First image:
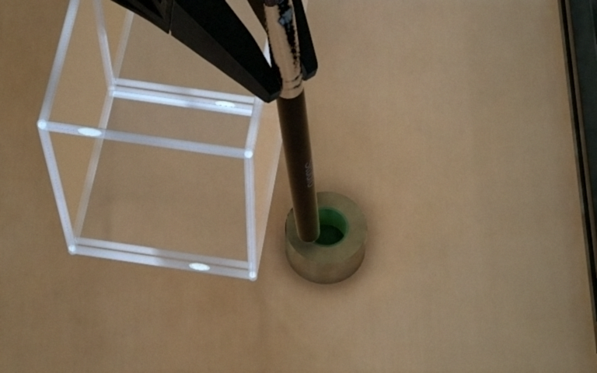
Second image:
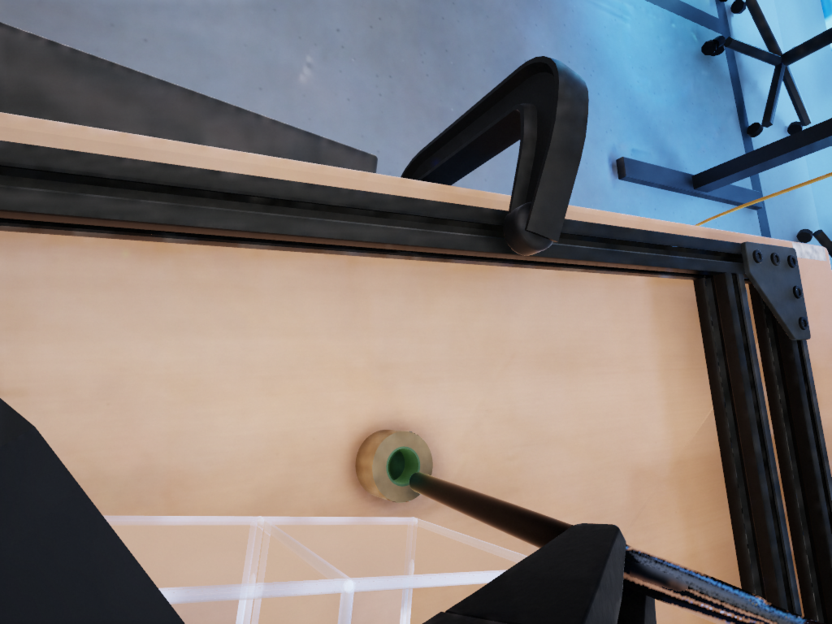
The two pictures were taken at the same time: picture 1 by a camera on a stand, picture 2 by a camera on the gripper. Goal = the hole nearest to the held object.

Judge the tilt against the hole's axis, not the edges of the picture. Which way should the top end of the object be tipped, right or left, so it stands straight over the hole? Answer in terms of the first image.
It should be tipped right.
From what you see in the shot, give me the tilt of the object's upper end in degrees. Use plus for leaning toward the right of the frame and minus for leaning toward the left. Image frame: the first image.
-4.7°
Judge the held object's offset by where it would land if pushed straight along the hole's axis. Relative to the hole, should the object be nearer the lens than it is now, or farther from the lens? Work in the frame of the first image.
Farther
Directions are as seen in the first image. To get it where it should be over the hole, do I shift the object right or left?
right
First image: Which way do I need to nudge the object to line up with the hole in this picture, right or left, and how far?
Right, 5.1 mm
